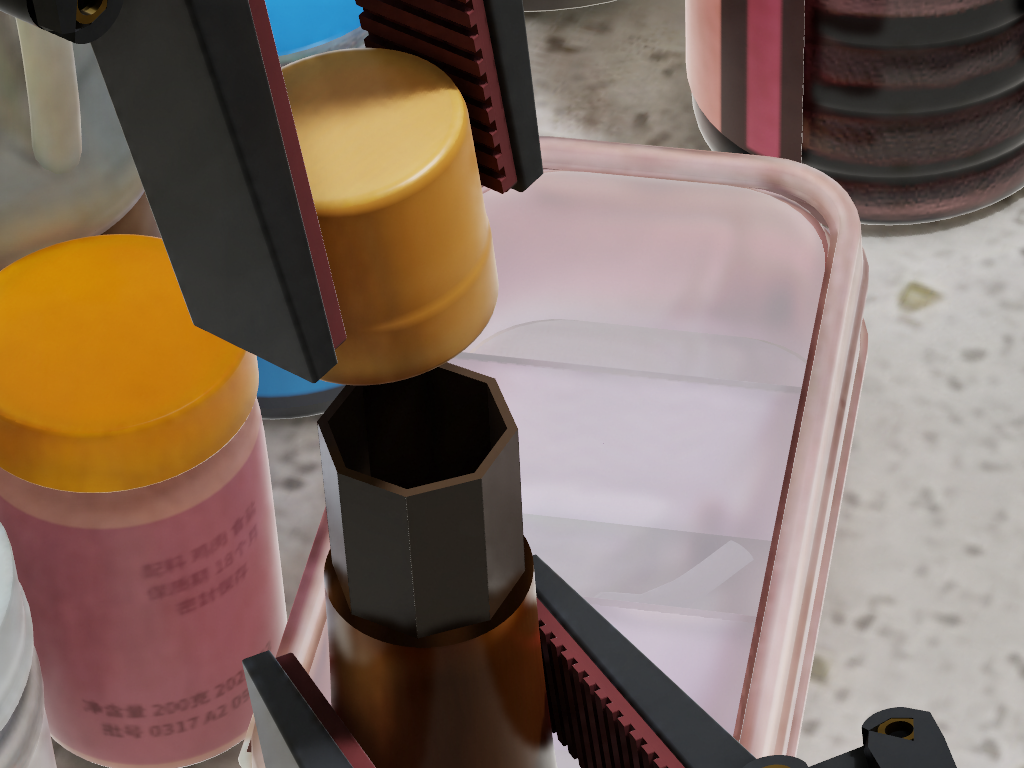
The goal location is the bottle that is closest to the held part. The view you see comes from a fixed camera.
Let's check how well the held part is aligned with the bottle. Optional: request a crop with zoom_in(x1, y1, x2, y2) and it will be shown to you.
zoom_in(160, 60, 720, 620)
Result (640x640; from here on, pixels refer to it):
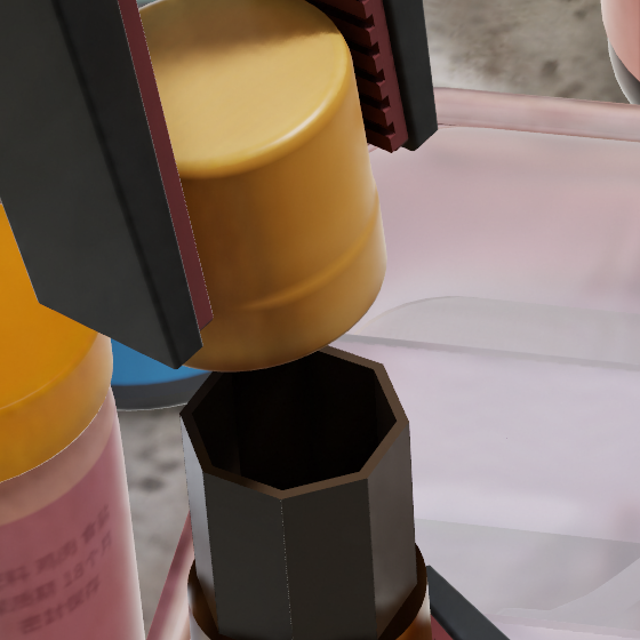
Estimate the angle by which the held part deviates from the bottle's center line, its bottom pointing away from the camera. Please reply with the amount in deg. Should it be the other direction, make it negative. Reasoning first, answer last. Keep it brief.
Bottom at [252, 278]
30 mm back along its center line: [208, 88]
If it were straight, that would be at [235, 84]
The difference has a component of 0.5 px closer to the camera
At about 5.45 px/mm, that's 0.5 / 5.45 = 0.1 mm
Its tail end leans asin(0.1 / 30) = 0° that way
Answer: 0
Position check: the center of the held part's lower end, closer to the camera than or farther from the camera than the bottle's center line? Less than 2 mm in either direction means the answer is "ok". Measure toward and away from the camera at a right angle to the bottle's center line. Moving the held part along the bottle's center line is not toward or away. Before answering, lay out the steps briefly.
Bottom at [252, 278], bottle at [293, 416]
Gap along the axis ≈ 20.1 mm
Pushed straight on, it lands at [263, 399]
Its miss has a component of 19.1 px farther from the camera
Scale that way ≈ 5.56 px/mm
Offset = 19.1 / 5.56 = 3.4 mm
Answer: farther
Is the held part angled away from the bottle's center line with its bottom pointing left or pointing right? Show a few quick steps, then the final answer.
Bottom at [252, 278]
30 mm back along its center line: [208, 88]
If it were straight, that would be at [235, 84]
The difference has a component of 27.0 px left
At about 8.68 px/mm, that's 27.0 / 8.68 = 3.1 mm
Its tail end leans asin(3.1 / 30) = 6° that way, so its bottom points right
Answer: right
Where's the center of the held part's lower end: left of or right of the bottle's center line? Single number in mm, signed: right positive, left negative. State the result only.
-3.5
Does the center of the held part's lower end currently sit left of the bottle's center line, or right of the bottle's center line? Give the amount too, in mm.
3.5 mm left
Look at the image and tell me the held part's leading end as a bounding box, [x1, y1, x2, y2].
[118, 187, 388, 373]
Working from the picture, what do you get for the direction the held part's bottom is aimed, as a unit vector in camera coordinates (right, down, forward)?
[0.14, 0.71, 0.68]
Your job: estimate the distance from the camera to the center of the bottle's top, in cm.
48.7 cm
